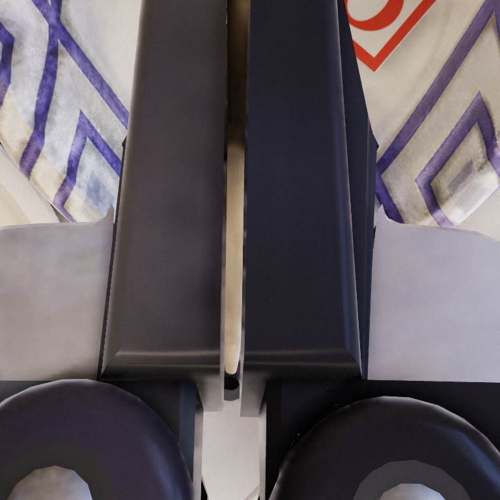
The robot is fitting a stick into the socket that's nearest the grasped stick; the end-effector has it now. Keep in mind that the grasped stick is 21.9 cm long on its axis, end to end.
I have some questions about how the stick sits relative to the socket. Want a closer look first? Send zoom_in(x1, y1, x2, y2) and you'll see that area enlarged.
zoom_in(180, 330, 280, 430)
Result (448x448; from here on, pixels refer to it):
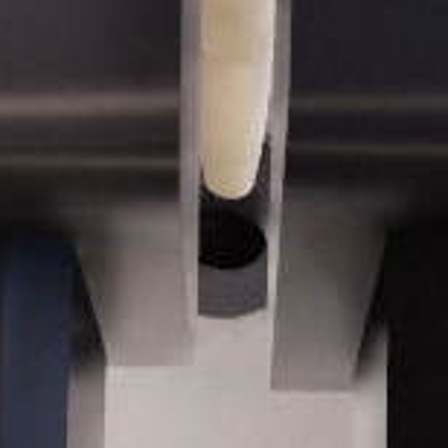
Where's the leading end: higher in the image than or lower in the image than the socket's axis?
higher
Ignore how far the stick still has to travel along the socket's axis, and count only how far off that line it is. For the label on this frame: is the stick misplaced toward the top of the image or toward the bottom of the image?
Top
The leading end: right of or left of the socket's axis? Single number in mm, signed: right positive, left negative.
0.4
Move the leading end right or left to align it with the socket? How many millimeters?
0.4 mm left
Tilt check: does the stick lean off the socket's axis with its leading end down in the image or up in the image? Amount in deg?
1° up
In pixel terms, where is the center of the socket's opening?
x=223, y=223
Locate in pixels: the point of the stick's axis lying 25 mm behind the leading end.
x=231, y=117
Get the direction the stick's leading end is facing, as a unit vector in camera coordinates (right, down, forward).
[-0.04, 0.37, 0.93]
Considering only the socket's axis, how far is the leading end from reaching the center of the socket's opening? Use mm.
Can't tell exactly when looking along the axis: roughly 0 to 10 mm. A side view would help.
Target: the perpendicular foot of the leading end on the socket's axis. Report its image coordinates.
x=223, y=209
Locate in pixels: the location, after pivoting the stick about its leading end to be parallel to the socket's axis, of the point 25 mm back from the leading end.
x=231, y=113
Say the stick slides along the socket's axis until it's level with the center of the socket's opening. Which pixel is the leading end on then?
x=228, y=194
